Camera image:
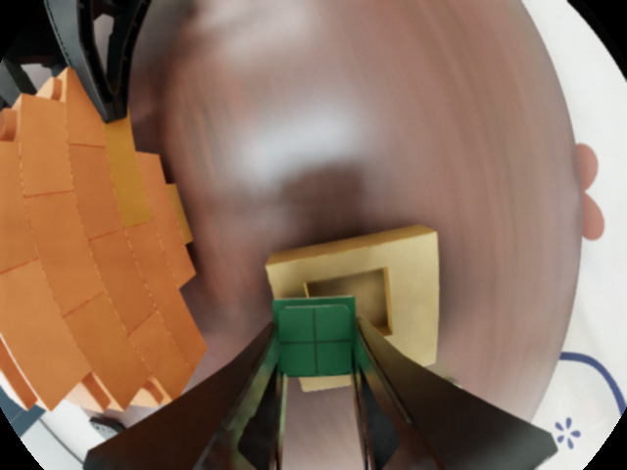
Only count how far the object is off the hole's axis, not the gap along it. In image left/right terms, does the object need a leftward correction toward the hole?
No
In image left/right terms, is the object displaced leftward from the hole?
Yes
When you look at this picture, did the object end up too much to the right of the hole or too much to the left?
left
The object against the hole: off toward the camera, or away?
away
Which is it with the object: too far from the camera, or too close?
Too far from the camera, 1.6 mm.
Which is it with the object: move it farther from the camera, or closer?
Move it closer to the camera, 1.6 mm.
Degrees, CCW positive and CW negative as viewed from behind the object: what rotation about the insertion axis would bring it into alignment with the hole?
8°
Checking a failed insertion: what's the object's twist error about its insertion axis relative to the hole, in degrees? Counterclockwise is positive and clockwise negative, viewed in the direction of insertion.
-8°
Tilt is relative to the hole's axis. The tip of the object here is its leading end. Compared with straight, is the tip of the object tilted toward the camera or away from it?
The tip is tilted 23° away from the camera.
